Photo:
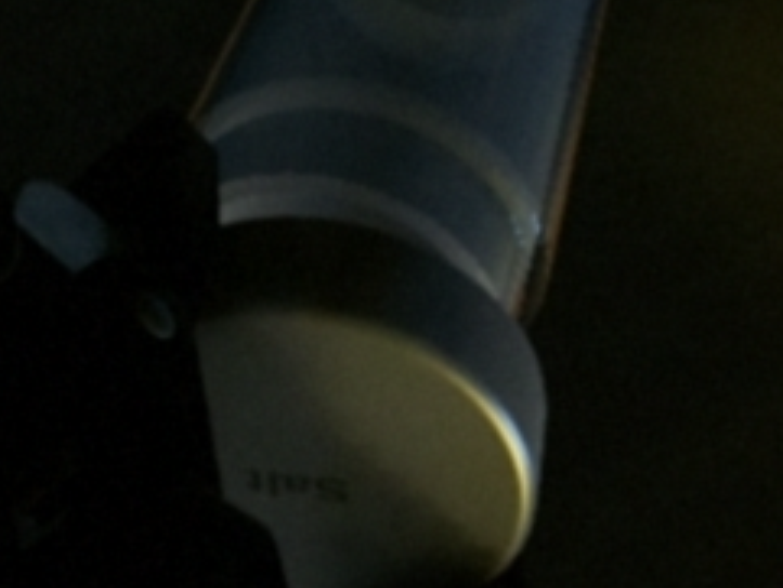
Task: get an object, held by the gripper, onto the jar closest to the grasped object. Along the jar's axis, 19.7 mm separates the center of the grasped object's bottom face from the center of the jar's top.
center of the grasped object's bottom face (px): (321, 388)
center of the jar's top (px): (345, 258)
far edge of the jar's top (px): (302, 386)
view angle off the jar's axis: 41.4°
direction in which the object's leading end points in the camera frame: [0.18, -0.67, 0.72]
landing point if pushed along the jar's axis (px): (363, 264)
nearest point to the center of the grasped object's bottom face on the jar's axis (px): (301, 382)

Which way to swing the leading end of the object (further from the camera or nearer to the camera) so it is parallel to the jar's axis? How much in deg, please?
nearer, 0.9°

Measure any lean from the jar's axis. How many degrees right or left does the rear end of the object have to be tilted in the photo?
3.2° left.
